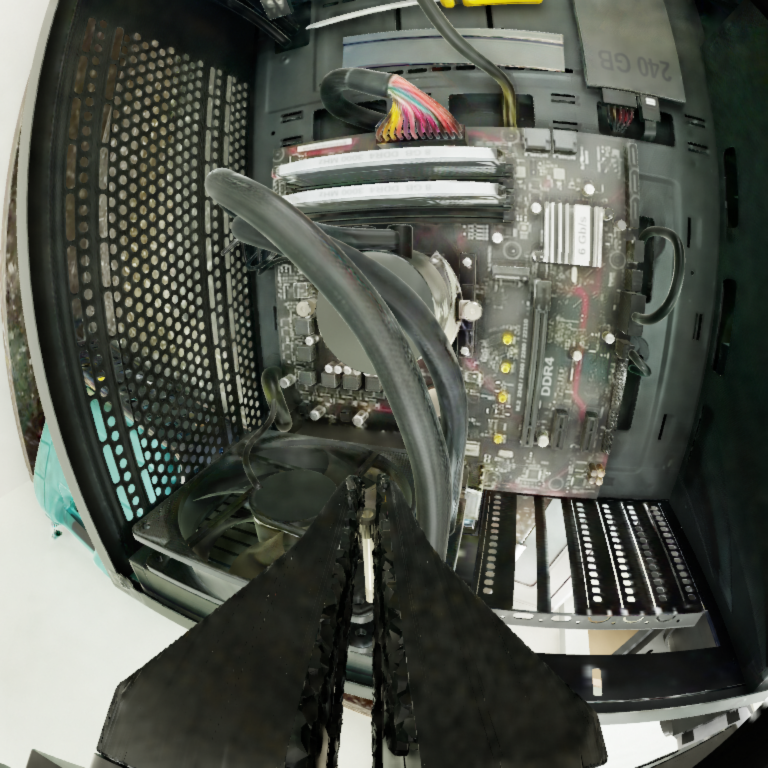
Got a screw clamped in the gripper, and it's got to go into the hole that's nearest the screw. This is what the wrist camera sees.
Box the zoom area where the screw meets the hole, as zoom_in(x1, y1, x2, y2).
zoom_in(340, 540, 470, 670)
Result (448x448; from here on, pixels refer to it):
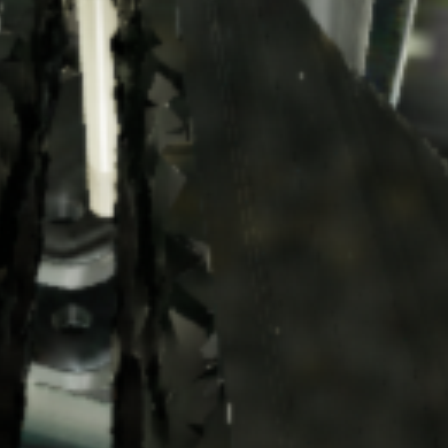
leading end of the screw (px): x=108, y=206
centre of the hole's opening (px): x=62, y=209
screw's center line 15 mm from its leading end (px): x=102, y=98
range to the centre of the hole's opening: 14.2 cm
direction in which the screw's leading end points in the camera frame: [0.02, 0.95, 0.32]
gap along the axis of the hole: 9 mm
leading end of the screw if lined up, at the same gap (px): x=57, y=153
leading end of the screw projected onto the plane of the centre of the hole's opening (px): x=111, y=261
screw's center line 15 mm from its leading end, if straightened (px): x=103, y=98
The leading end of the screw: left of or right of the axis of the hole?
right
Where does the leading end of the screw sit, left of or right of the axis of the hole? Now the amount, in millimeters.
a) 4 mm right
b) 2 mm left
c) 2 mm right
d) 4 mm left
a
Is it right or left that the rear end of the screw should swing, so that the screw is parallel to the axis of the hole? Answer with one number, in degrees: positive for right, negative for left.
0
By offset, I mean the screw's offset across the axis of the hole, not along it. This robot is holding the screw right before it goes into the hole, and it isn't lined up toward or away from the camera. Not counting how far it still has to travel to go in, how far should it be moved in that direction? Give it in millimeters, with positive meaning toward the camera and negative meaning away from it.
-7 mm
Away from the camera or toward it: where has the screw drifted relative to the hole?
Toward it
